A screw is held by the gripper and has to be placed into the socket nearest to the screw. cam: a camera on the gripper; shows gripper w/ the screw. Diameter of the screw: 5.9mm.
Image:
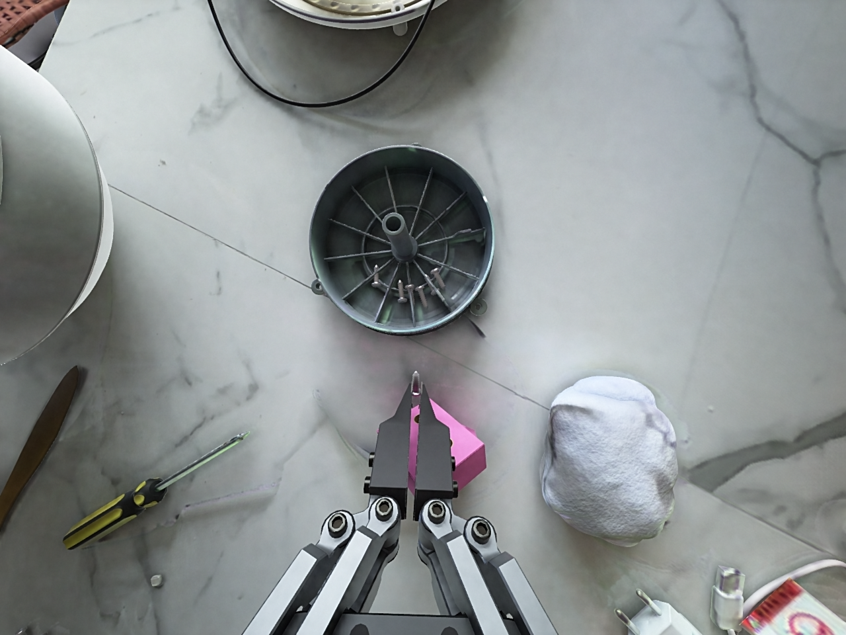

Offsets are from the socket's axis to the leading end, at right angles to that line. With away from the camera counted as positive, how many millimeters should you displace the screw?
-3 mm
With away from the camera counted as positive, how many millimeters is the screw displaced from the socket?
3 mm
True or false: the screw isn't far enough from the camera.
False
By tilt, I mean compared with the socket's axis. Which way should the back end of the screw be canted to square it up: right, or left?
It should be canted left.
